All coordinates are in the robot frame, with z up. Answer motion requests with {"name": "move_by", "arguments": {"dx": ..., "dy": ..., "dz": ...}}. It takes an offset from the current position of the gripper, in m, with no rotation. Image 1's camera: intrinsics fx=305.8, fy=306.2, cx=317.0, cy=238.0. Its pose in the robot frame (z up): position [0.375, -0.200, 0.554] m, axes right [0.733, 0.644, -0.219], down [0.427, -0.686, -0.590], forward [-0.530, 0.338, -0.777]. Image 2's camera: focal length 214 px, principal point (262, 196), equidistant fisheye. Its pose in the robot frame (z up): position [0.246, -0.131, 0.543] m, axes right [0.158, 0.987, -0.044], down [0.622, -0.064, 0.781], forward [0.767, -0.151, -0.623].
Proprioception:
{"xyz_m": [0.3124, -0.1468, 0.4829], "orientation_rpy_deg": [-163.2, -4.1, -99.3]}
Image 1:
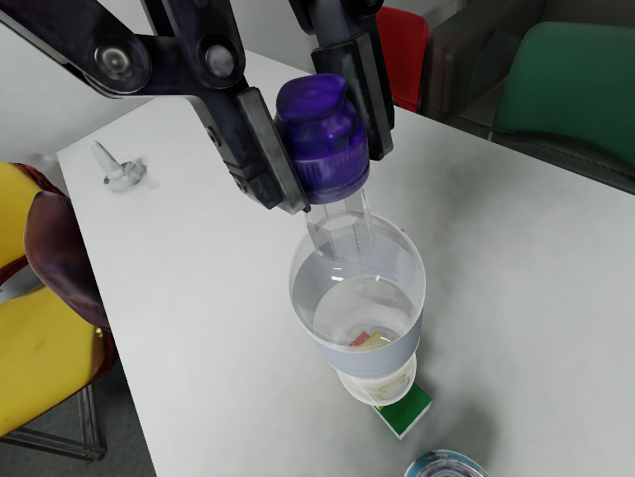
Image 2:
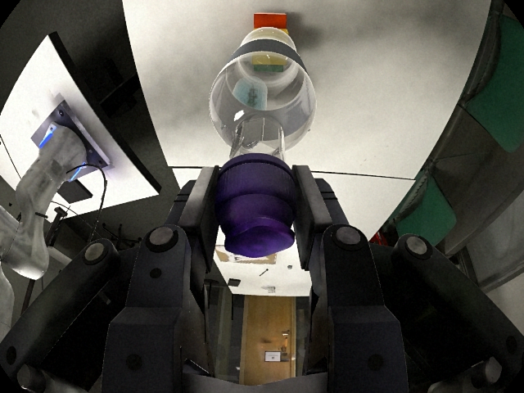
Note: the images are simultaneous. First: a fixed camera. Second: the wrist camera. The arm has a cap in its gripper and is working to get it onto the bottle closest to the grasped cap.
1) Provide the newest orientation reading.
[-163.2, -4.1, -99.3]

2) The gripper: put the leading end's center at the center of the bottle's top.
{"name": "move_by", "arguments": {"dx": 0.0026, "dy": -0.0005, "dz": -0.0149}}

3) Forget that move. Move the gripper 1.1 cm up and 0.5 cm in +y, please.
{"name": "move_by", "arguments": {"dx": 0.0000, "dy": 0.0050, "dz": 0.0110}}
